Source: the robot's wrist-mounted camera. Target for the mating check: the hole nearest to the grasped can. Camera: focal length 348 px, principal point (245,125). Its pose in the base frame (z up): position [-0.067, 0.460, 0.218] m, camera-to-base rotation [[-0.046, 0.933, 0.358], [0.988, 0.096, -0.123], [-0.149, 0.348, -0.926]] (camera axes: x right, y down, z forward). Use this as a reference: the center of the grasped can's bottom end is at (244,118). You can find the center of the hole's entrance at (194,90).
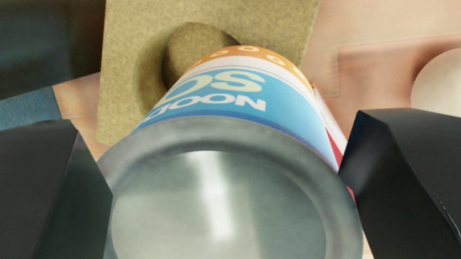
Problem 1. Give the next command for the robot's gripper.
Swing the grasped can's tail end 4° left and 3° toward the top of the picture, pivoting on its leading end. Shift the grasped can 27.9 mm left and 6.3 mm toward the top of the picture. Then slide it straight in.
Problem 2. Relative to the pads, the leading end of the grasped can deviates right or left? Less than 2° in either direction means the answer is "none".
Right
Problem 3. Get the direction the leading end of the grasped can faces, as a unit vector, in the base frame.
[-0.05, -0.08, -1.00]
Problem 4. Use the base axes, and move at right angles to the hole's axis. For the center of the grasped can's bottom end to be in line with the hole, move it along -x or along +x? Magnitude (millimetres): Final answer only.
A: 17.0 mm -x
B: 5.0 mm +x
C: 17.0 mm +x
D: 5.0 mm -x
D
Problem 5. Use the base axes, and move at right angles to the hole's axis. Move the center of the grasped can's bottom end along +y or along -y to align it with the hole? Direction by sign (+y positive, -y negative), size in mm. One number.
-28.2
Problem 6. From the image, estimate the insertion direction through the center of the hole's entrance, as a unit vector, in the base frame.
[0.00, 0.00, -1.00]
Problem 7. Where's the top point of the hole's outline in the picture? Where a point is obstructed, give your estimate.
(191,21)
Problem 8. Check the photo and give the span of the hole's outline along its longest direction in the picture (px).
133 px
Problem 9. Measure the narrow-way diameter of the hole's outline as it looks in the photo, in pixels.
121 px
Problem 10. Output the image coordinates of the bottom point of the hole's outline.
(198,150)
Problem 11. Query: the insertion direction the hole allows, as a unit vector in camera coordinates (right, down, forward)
[0.15, -0.35, 0.93]
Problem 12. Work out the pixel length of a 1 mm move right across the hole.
1.9
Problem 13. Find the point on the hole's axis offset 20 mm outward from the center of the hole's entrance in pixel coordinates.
(182,101)
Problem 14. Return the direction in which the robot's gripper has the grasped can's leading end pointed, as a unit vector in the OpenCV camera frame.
[0.08, -0.40, 0.91]
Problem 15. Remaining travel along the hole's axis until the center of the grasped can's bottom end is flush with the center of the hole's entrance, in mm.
20.2 mm
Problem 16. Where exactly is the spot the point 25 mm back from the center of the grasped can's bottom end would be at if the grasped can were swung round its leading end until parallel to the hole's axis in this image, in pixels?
(233,140)
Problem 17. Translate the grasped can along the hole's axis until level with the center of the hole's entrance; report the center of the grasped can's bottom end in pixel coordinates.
(250,104)
